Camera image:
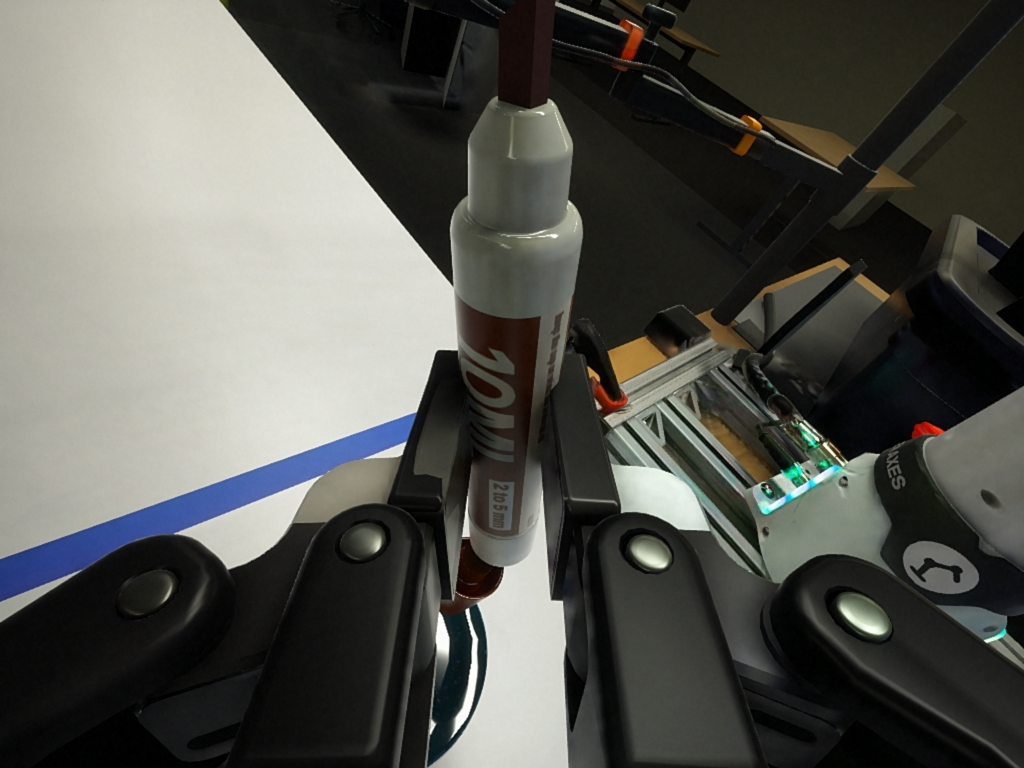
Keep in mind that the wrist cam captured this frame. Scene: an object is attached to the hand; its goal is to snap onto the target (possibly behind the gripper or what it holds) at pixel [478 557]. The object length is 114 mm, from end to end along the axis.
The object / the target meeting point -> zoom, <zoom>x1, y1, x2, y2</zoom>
<zoom>420, 460, 570, 610</zoom>
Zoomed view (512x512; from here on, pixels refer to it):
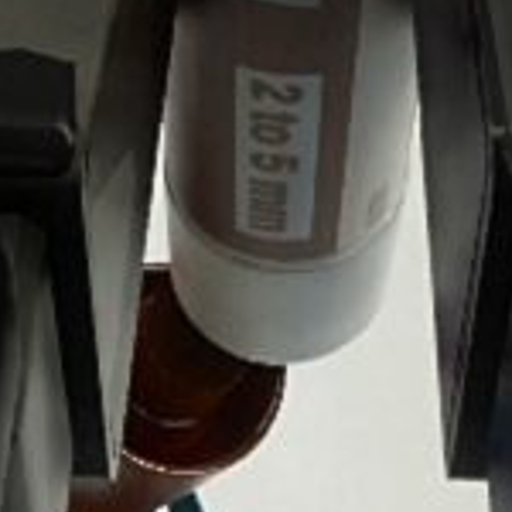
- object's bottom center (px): (282, 254)
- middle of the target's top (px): (199, 331)
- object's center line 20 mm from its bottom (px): (288, 127)
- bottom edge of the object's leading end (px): (280, 366)
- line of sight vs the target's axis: 27.4°
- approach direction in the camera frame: [-0.36, 0.63, 0.69]
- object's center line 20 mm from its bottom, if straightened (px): (380, 141)
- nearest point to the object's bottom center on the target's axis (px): (220, 307)
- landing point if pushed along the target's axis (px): (260, 279)
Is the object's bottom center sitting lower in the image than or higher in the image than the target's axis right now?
higher
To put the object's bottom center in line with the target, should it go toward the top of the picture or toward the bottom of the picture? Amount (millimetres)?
down, 5.0 mm
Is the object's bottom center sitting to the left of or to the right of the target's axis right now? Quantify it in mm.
right, 5.0 mm
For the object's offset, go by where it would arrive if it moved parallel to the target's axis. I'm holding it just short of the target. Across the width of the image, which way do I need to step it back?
To the left.
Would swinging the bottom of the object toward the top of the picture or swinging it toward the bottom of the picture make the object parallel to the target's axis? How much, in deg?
up, 1.0°
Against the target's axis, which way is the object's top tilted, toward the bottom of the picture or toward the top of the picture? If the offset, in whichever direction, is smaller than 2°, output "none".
none
